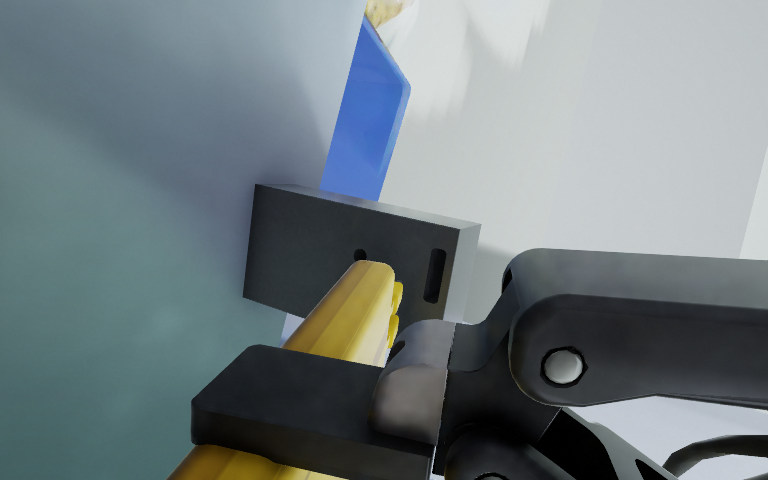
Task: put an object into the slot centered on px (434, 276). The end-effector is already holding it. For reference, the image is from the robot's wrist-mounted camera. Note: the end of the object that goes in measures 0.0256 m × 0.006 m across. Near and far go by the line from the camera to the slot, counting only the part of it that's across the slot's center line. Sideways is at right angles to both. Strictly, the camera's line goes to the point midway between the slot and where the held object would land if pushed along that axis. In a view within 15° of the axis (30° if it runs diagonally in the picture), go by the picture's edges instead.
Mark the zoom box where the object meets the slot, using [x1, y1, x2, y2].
[240, 180, 470, 410]
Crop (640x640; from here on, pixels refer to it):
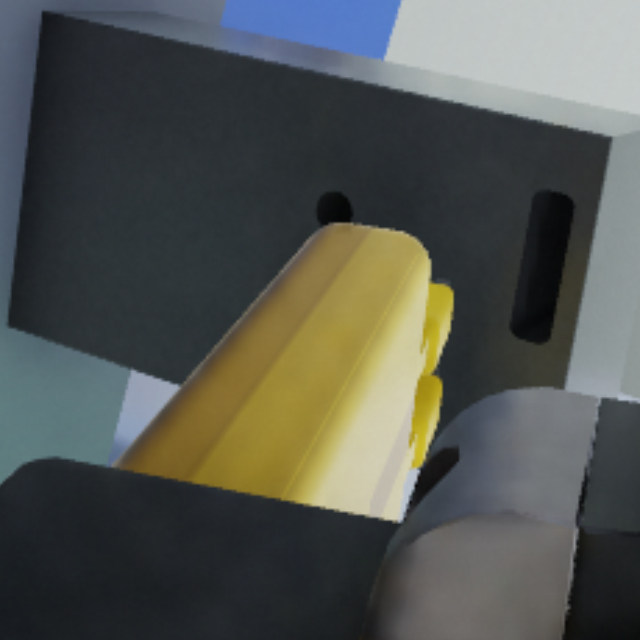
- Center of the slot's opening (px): (541, 267)
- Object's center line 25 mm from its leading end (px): (413, 394)
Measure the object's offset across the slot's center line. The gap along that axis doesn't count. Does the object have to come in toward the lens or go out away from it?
in
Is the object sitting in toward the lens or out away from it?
out
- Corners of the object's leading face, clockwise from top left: (437, 278), (450, 280), (435, 402), (421, 400)
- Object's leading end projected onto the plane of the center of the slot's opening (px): (462, 327)
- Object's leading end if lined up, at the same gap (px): (518, 278)
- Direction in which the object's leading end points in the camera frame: [0.17, -0.21, 0.96]
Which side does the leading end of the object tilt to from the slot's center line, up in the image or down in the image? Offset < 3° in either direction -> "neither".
Up
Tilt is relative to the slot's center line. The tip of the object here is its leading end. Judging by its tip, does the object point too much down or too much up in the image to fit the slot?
up
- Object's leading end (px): (436, 340)
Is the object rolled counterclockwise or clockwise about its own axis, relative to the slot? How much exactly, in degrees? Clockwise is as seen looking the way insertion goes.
2° counterclockwise
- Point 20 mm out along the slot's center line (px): (499, 287)
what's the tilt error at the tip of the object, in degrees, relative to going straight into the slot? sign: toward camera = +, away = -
-11°
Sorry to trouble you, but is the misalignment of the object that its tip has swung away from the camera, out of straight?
Yes
